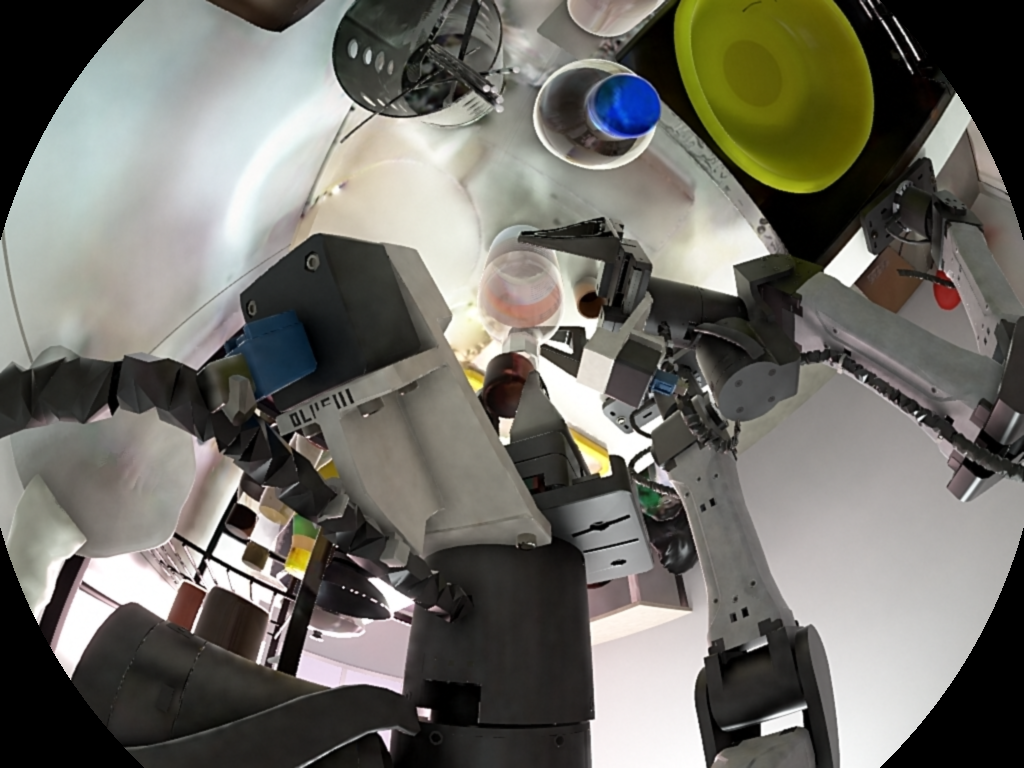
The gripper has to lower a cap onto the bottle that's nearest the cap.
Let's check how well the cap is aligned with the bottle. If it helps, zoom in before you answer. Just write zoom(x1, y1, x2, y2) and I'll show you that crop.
zoom(470, 330, 570, 430)
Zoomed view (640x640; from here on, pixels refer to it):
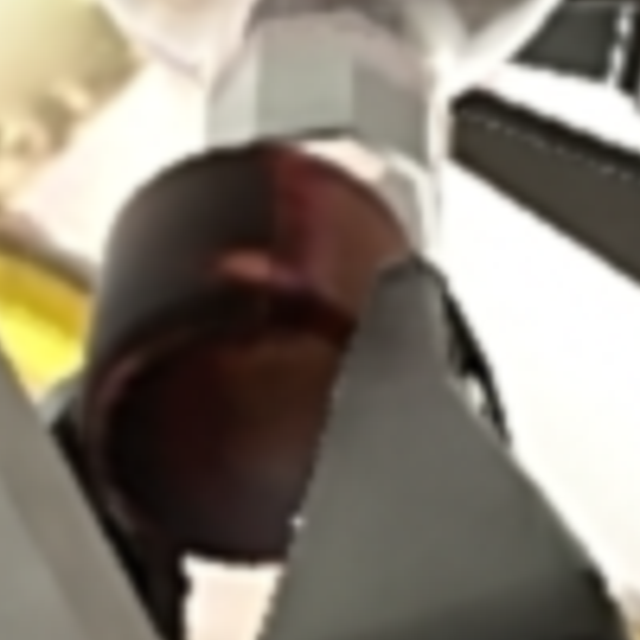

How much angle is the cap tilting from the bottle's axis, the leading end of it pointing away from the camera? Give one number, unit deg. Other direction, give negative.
2.2

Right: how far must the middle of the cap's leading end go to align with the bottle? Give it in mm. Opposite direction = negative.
5

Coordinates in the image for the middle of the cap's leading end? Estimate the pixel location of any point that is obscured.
(258, 279)

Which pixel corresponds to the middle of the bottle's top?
(321, 227)

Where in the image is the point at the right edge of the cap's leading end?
(418, 287)

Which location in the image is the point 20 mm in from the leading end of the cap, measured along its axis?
(245, 421)

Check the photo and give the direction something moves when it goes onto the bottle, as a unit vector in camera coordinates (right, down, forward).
[0.03, -0.62, 0.79]

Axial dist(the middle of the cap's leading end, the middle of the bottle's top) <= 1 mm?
No

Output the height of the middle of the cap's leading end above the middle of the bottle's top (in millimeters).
8 mm

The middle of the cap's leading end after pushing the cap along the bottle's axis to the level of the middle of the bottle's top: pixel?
(261, 223)
